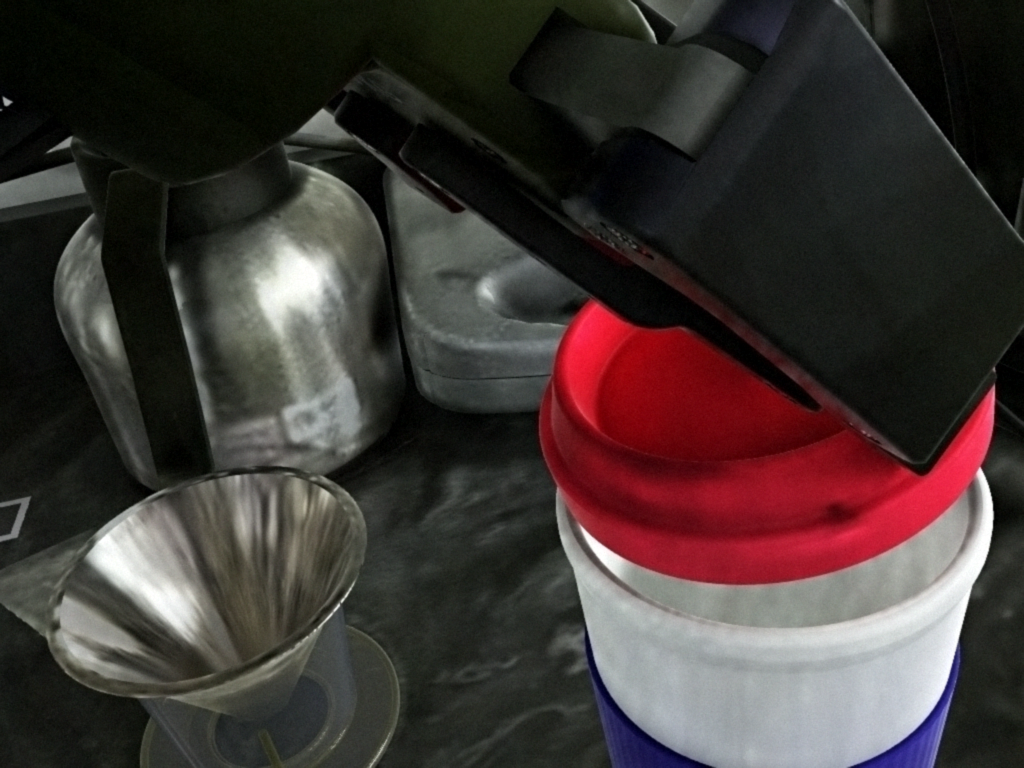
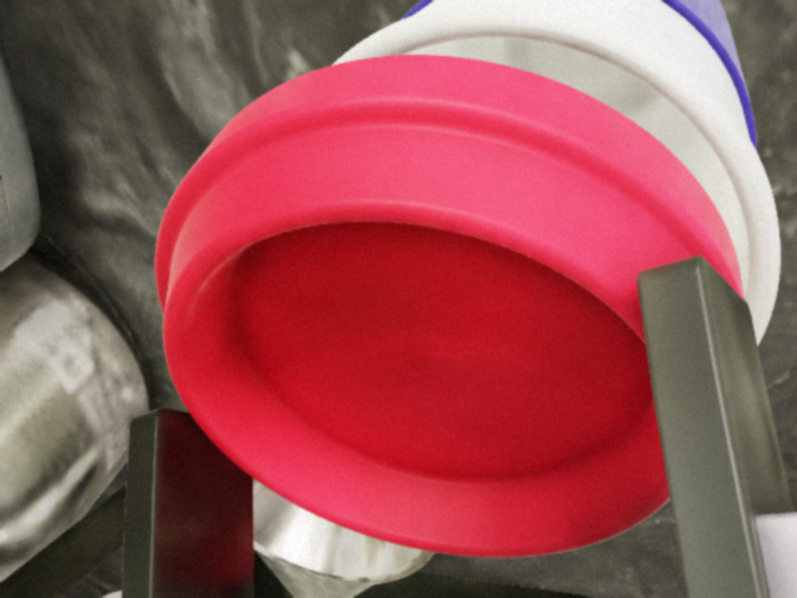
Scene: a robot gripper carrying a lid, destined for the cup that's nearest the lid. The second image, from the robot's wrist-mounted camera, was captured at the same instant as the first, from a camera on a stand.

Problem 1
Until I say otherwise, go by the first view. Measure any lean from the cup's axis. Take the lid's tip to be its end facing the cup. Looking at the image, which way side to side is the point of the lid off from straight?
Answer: Right
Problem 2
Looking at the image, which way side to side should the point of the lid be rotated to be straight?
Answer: Left
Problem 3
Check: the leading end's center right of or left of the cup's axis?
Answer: left
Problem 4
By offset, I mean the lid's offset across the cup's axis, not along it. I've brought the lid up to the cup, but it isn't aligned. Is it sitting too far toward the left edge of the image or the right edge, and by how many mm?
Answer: The left edge, 0.9 mm
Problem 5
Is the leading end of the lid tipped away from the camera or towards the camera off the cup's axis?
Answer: away
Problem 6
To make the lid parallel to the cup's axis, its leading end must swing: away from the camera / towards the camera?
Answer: towards
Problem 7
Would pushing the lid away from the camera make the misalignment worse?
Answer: Yes
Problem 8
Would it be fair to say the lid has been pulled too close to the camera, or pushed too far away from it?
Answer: pushed
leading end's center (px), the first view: (759, 415)
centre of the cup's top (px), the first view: (763, 480)
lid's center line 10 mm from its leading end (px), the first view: (751, 380)
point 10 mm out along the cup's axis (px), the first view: (763, 443)
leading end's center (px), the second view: (445, 307)
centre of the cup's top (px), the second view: (498, 273)
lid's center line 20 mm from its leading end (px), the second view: (420, 401)
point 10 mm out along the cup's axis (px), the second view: (485, 305)
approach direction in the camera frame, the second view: [0.30, -0.55, 0.78]
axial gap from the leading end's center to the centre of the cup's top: 12.8 mm
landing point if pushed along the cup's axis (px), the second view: (464, 266)
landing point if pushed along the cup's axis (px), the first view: (759, 462)
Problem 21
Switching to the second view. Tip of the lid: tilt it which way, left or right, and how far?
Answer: 7° to the right
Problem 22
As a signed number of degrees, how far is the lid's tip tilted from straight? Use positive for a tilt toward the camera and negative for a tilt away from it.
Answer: +8°
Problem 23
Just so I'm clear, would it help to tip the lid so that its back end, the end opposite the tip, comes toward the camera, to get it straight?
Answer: Yes
